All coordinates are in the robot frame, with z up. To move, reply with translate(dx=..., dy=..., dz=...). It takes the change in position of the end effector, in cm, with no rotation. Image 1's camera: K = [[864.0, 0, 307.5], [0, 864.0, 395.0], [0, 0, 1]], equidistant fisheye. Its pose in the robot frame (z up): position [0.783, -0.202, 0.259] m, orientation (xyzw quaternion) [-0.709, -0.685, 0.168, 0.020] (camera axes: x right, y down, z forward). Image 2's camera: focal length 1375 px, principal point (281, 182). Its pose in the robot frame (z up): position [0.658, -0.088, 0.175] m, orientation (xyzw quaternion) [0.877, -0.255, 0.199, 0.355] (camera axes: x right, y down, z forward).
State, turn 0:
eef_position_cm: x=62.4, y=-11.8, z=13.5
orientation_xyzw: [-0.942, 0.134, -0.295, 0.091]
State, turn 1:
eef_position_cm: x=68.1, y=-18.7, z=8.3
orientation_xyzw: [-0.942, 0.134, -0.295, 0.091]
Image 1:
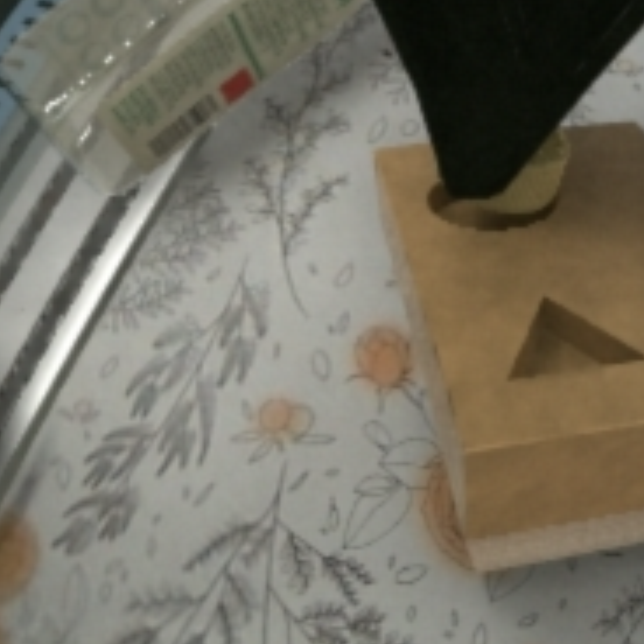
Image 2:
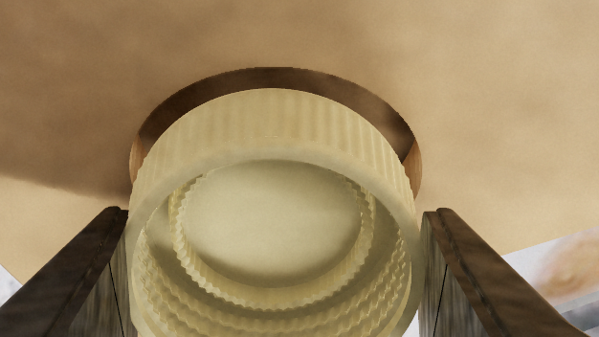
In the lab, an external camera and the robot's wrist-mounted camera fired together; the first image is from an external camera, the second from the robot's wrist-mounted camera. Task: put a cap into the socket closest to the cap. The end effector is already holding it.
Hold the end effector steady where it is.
translate(dx=0.0, dy=0.0, dz=0.0)
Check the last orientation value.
[-0.942, 0.134, -0.295, 0.091]
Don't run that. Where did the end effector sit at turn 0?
x=62.4, y=-11.8, z=13.5
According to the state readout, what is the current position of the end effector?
x=68.1, y=-18.7, z=8.3
